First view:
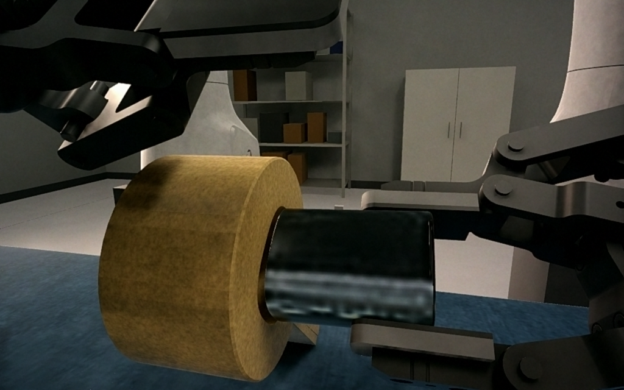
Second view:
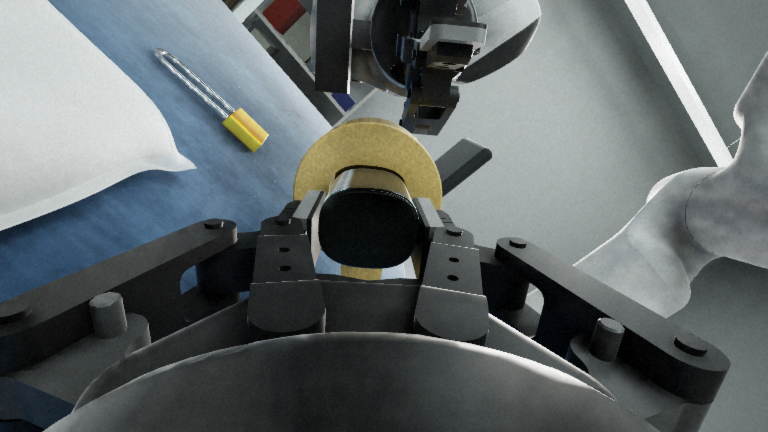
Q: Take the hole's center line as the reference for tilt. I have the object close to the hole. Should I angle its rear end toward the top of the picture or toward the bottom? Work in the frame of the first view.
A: Bottom
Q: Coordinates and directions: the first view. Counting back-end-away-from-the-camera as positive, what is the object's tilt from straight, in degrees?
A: -2 degrees
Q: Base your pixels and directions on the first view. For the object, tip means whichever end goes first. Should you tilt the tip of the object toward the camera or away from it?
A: toward
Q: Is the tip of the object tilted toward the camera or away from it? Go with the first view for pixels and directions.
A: away
